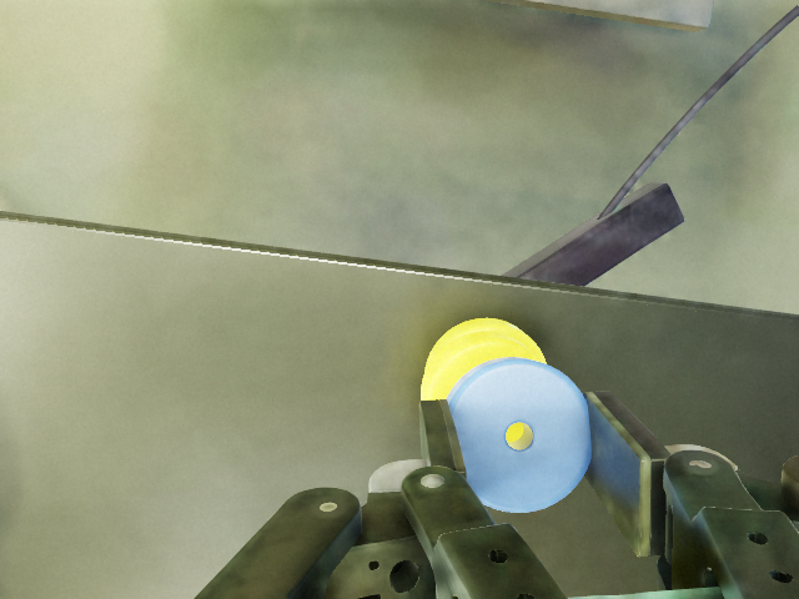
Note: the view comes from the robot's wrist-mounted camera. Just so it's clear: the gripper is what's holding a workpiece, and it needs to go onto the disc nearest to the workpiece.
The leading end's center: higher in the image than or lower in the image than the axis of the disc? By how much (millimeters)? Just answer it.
higher, 0.1 mm
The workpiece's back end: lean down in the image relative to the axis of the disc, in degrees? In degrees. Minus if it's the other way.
-13.2
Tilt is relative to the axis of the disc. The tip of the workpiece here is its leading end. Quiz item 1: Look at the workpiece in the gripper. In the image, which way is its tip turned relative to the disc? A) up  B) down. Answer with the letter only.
B
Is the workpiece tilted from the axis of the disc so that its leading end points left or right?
right
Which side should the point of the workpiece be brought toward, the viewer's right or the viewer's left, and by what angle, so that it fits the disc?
The viewer's left, 4.5°
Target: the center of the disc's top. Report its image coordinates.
(490, 402)
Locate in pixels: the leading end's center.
(510, 429)
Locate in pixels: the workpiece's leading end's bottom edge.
(511, 502)
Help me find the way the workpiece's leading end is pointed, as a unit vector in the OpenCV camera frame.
[-0.04, 0.03, 1.00]
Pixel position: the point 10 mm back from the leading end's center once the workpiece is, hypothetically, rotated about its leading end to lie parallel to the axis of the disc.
(522, 445)
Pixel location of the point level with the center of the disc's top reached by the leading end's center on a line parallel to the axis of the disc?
(491, 402)
